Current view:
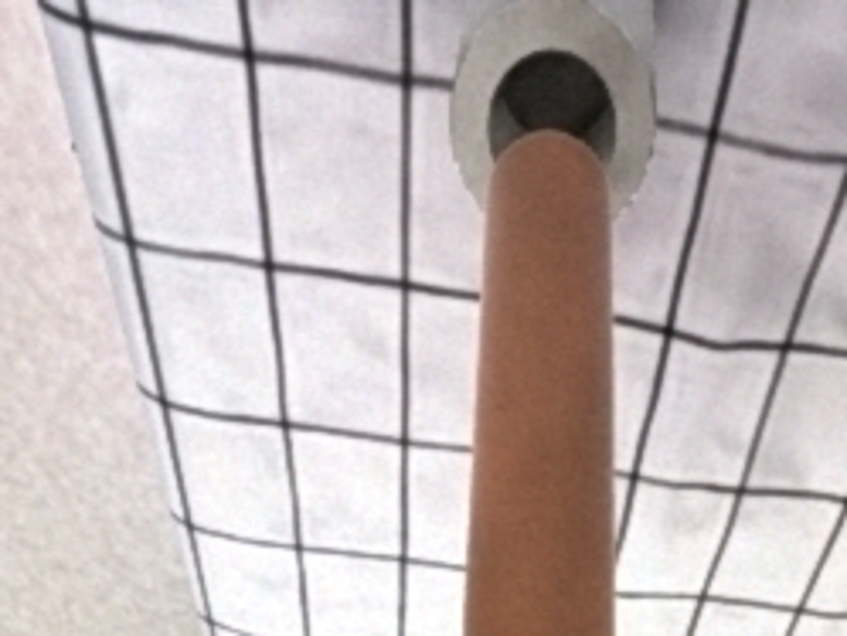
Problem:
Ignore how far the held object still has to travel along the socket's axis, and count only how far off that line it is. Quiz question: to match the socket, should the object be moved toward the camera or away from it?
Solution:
Toward it
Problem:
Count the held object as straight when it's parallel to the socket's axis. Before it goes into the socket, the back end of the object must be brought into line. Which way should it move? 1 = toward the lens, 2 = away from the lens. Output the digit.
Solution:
1
